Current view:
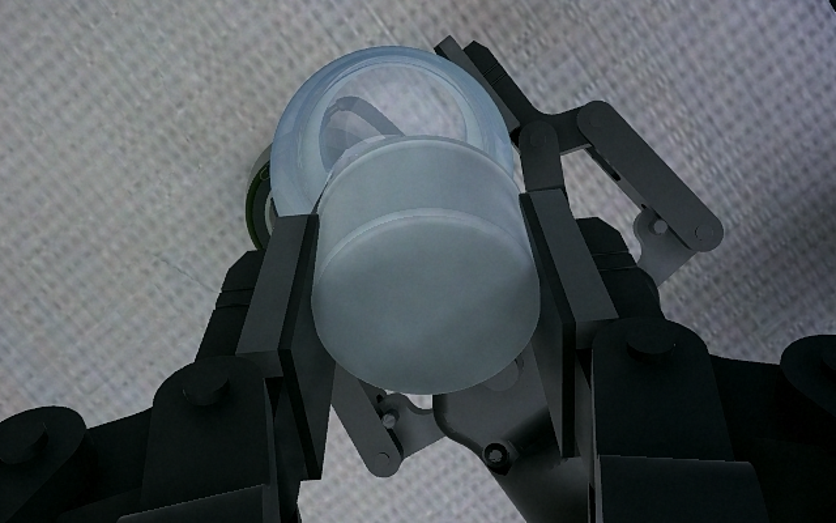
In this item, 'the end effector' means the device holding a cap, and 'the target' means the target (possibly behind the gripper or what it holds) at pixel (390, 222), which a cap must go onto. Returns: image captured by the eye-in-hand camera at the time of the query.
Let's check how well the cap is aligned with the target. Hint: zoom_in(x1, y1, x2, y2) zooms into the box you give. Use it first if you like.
zoom_in(270, 20, 700, 450)
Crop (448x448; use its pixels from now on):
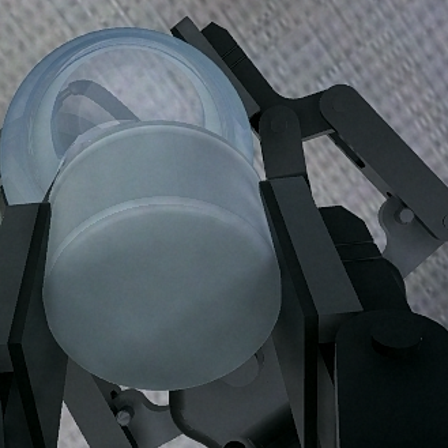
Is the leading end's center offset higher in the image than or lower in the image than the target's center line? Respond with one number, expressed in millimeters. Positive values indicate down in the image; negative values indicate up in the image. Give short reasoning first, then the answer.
Leading end at (157, 220), target at (125, 211)
Gap along the axis ≈ 7.4 mm
Pushed straight on, it lands at (156, 211)
Its miss has a component of 0.3 px down in the image
Scale that way ≈ 6.0 px/mm
Offset = 0.3 / 6.0 = 0.0 mm
So: 0.0
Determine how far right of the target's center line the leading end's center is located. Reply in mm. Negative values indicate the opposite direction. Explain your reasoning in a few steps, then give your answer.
Leading end at (157, 220), target at (125, 211)
Gap along the axis ≈ 7.4 mm
Pushed straight on, it lands at (156, 211)
Its miss has a component of 31.2 px right
Scale that way ≈ 6.11 px/mm
Offset = 31.2 / 6.11 = 5.1 mm
So: 5.1
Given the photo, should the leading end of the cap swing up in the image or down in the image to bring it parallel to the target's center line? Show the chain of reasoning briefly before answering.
Leading end at (157, 220)
20 mm back along its center line: (162, 299)
If it were straight, that would be at (162, 252)
The difference has a component of 49.5 px down in the image
At about 7.28 px/mm, that's 49.5 / 7.28 = 6.8 mm
Its tail end leans asin(6.8 / 20) = 20° that way, so its leading end points up in the image
So: down
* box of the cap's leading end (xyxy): [47, 119, 267, 307]
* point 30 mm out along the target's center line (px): (122, 257)
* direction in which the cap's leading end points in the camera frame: [-0.03, -0.56, 0.83]
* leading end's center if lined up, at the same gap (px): (124, 220)
